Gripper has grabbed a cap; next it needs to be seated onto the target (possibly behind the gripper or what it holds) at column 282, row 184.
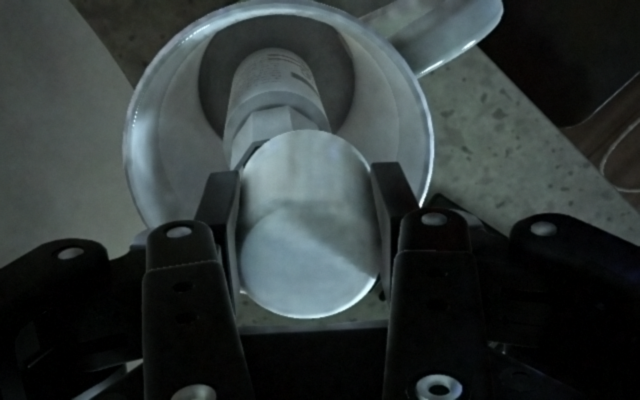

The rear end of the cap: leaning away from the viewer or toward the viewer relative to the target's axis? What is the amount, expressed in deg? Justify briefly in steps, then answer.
Leading end at (307,188)
30 mm back along its center line: (308,250)
If it were straight, that would be at (316,236)
The difference has a component of 13.4 px away from the viewer
At about 4.1 px/mm, that's 13.4 / 4.1 = 3.3 mm
Its rear end leans asin(3.3 / 30) = 6° that way, so its leading end points toward the viewer
Answer: away, 6 degrees
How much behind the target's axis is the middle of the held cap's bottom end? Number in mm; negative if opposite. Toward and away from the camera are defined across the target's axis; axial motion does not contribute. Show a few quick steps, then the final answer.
Leading end at (307,188), target at (282,184)
Gap along the axis ≈ 10.7 mm
Pushed straight on, it lands at (304,174)
Its miss has a component of 6.2 px toward the viewer
Scale that way ≈ 3.44 px/mm
Offset = 6.2 / 3.44 = 1.8 mm
Answer: -1.8
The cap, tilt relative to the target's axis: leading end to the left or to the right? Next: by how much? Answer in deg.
right, 4 degrees
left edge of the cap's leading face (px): (242,195)
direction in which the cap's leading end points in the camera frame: [-0.03, -0.48, 0.88]
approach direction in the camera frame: [-0.09, -0.37, 0.93]
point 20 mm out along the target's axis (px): (285,212)
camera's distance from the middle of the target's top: 19.3 cm
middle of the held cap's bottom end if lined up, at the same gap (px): (284,198)
